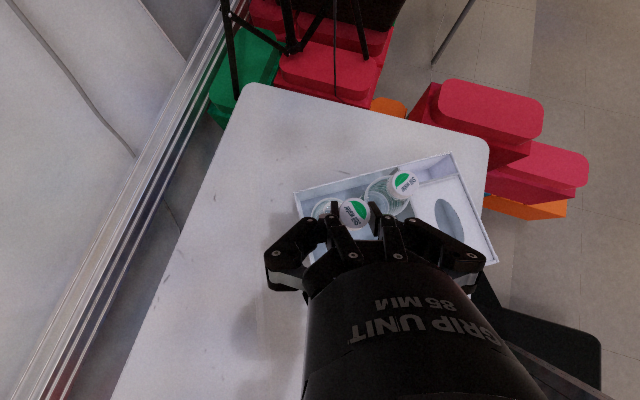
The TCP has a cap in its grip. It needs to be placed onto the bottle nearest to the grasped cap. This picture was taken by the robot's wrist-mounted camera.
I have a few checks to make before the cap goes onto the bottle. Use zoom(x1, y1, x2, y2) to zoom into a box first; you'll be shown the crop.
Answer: zoom(290, 170, 390, 270)
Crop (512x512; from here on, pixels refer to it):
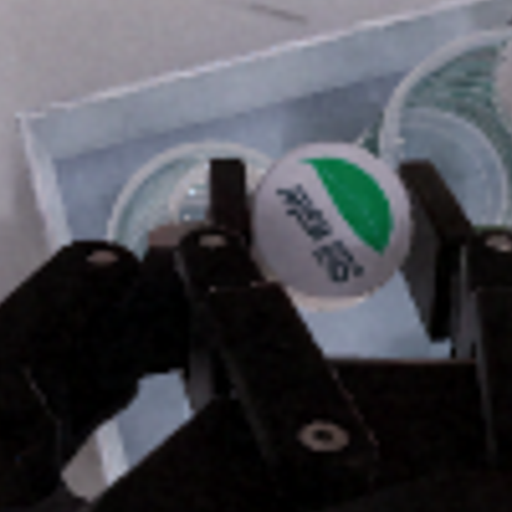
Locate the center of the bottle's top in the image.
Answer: (225,212)
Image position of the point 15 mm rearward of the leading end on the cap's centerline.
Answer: (332,219)
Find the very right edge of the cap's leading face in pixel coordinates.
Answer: (399,232)
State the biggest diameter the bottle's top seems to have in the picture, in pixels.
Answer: 115 px
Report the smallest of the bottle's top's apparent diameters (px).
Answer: 112 px
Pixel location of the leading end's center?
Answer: (320,232)
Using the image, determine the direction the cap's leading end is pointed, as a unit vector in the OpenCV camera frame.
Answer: [0.02, 0.24, 0.97]
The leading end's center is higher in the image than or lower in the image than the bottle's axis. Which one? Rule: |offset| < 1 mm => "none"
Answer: Lower
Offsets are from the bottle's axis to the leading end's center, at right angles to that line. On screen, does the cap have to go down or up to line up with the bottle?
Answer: Up
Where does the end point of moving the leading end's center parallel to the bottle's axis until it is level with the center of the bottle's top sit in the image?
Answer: (311,239)
